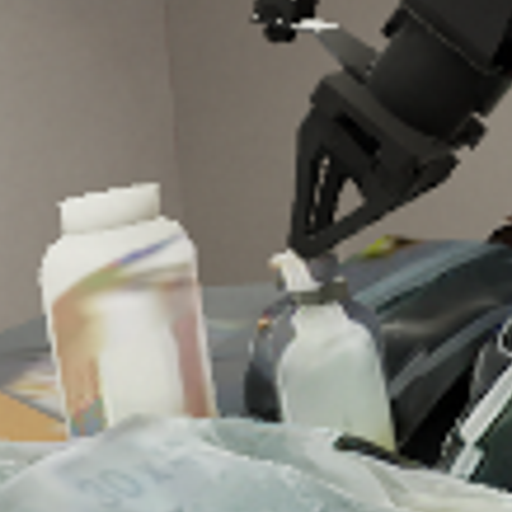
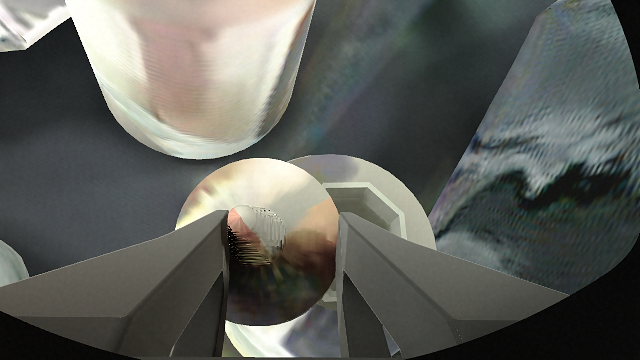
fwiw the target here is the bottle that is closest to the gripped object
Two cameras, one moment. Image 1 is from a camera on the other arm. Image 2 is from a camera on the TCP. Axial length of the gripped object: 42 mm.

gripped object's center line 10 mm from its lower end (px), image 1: (304, 263)
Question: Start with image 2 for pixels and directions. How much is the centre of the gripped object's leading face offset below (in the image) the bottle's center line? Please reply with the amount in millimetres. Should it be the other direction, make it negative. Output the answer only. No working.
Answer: 4
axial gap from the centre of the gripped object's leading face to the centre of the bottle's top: 5 mm
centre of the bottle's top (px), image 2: (350, 237)
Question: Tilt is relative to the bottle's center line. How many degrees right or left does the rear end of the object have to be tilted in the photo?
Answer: 10° right.
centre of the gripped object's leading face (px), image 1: (306, 280)
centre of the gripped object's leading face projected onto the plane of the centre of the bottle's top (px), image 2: (262, 250)
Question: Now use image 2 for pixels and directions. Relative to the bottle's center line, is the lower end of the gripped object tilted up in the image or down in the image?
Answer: up
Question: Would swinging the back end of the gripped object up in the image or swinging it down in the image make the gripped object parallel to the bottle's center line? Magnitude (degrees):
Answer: up, 4°
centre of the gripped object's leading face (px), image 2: (264, 246)
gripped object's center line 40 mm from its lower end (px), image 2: (241, 218)
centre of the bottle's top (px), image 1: (319, 281)
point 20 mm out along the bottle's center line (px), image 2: (369, 219)
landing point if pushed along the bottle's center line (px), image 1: (307, 288)
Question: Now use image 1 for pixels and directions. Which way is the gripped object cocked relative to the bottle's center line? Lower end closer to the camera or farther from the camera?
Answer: farther
